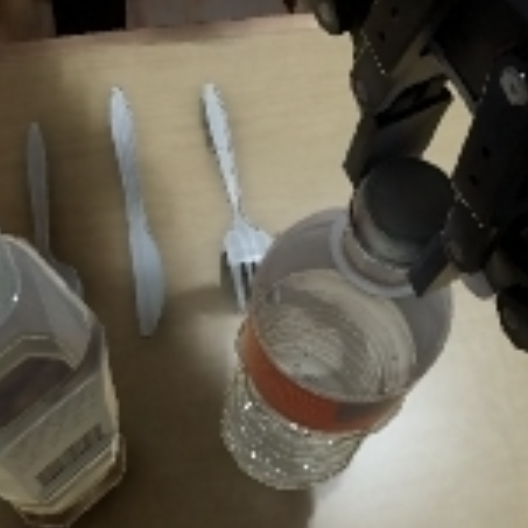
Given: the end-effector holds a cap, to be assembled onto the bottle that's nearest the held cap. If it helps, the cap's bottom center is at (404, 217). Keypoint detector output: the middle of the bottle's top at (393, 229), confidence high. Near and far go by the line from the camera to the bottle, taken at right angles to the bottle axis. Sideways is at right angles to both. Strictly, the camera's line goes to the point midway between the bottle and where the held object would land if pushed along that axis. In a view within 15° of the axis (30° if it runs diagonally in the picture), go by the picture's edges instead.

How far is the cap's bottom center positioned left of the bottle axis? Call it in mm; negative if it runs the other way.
-1.0
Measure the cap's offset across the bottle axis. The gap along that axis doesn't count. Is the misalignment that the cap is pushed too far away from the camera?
Yes
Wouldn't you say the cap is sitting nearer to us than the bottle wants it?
No
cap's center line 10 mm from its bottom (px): (412, 202)
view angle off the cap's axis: 25 deg
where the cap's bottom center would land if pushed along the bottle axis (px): (401, 223)
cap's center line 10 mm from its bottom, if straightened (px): (414, 197)
